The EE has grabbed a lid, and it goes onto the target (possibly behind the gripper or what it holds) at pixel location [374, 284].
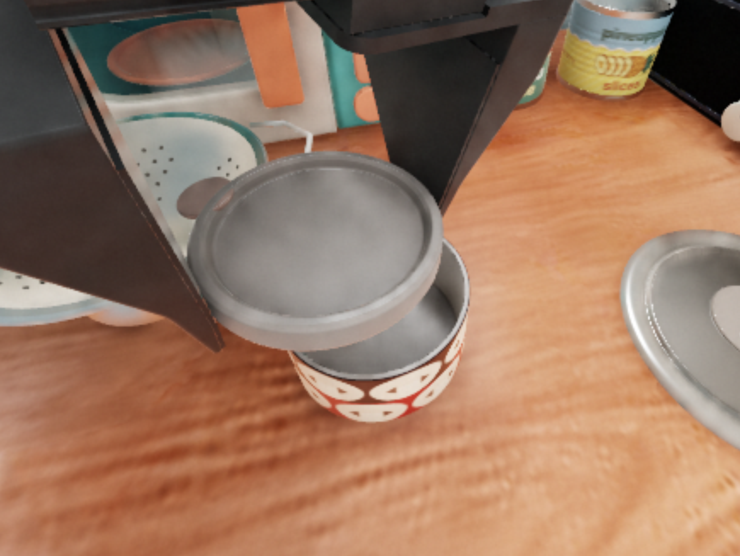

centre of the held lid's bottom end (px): [325, 243]
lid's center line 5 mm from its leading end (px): [323, 231]
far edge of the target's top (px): [359, 217]
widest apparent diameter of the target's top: 199 px
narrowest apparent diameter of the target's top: 164 px
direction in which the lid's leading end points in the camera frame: [-0.09, 0.76, 0.65]
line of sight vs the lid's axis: 43°
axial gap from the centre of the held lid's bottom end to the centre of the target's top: 22.4 mm
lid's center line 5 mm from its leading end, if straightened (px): [322, 231]
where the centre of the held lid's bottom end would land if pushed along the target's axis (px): [335, 288]
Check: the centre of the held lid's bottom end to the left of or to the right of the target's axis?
left
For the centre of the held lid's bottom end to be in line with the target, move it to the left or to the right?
right
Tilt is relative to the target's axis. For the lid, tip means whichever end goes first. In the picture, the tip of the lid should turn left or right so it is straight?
right
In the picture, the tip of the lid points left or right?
left
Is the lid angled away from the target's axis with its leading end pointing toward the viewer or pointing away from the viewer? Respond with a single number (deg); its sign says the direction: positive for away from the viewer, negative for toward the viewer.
-1
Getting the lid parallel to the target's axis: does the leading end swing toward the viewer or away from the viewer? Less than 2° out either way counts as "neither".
neither
